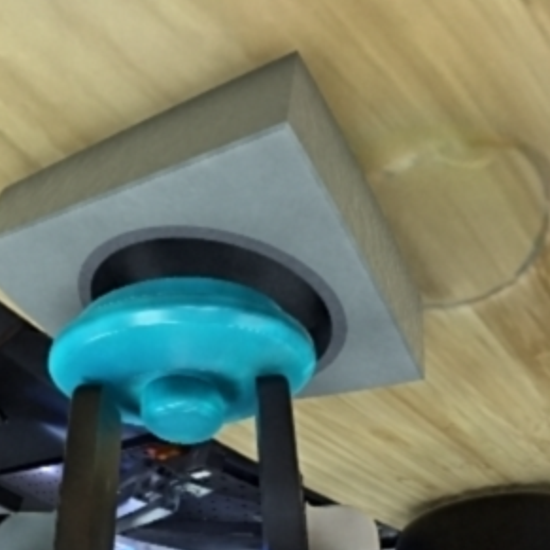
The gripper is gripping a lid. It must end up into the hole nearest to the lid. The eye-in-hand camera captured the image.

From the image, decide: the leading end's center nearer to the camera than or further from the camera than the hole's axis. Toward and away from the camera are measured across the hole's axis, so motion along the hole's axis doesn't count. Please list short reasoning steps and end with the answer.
Leading end at [181, 338], hole at [206, 323]
Gap along the axis ≈ 6.8 mm
Pushed straight in, it lands at [188, 314]
Its miss has a component of 4.0 px nearer to the camera
Scale that way ≈ 2.38 px/mm
Offset = 4.0 / 2.38 = 1.7 mm
Final answer: Nearer
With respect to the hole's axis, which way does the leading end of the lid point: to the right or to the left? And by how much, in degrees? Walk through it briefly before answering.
Leading end at [181, 338]
20 mm back along its center line: [182, 420]
If it were straight, that would be at [155, 416]
The difference has a component of 26.5 px to the right
At about 4.93 px/mm, that's 26.5 / 4.93 = 5.4 mm
Its rear end leans asin(5.4 / 20) = 16° that way, so its leading end points to the left
Final answer: 16° left
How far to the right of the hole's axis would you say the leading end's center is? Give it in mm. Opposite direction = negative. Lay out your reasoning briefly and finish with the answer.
Leading end at [181, 338], hole at [206, 323]
Gap along the axis ≈ 6.8 mm
Pushed straight in, it lands at [188, 314]
Its miss has a component of 20.3 px to the left
Scale that way ≈ 4.3 px/mm
Offset = 20.3 / 4.3 = 4.7 mm
Final answer: -4.7
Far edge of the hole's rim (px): [188, 378]
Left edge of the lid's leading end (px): [73, 330]
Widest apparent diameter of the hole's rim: 246 px
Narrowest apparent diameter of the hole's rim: 139 px
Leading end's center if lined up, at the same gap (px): [200, 347]
